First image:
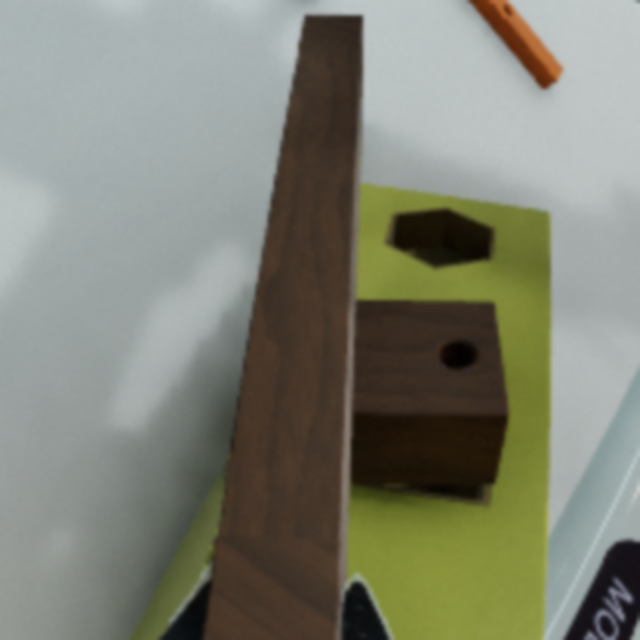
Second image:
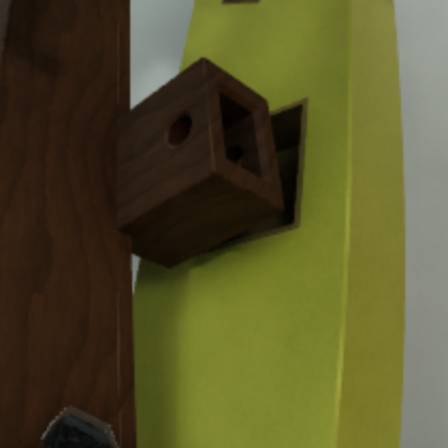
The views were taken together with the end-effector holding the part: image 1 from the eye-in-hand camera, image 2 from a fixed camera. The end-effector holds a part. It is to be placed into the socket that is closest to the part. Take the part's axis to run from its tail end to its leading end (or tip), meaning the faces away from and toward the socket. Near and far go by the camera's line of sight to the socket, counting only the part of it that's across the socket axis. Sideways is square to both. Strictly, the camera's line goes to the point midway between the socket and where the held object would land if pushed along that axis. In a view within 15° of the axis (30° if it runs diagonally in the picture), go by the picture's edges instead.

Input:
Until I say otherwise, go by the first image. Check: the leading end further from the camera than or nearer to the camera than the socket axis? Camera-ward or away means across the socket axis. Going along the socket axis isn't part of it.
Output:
Nearer
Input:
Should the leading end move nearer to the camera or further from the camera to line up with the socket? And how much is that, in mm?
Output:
Further, 5 mm
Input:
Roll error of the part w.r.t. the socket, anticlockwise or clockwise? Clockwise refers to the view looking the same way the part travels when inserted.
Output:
Anticlockwise
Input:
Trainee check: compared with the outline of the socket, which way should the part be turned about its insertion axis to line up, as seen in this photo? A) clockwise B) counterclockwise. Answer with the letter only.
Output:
A
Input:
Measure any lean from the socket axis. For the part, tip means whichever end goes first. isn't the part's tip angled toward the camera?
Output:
no
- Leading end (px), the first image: (406, 425)
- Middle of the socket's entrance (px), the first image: (401, 430)
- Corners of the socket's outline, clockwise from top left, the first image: (330, 367), (493, 394), (482, 501), (297, 469)
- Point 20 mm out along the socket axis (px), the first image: (411, 352)
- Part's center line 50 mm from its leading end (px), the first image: (419, 215)
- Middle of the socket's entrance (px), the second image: (234, 181)
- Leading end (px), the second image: (218, 185)
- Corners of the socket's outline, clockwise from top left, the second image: (187, 149), (302, 103), (293, 223), (167, 258)
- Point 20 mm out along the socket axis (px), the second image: (173, 135)
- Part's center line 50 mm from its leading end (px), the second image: (20, 83)
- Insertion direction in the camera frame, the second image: [0.66, 0.42, 0.62]
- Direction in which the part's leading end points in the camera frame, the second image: [0.70, 0.29, 0.65]
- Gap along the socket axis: 6 mm
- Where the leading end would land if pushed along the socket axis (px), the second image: (235, 197)
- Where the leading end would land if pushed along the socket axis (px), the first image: (403, 447)
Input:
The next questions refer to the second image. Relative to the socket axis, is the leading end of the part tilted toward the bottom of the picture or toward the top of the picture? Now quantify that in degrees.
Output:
Up, 7°
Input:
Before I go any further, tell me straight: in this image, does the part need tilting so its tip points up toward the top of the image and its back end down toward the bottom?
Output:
No
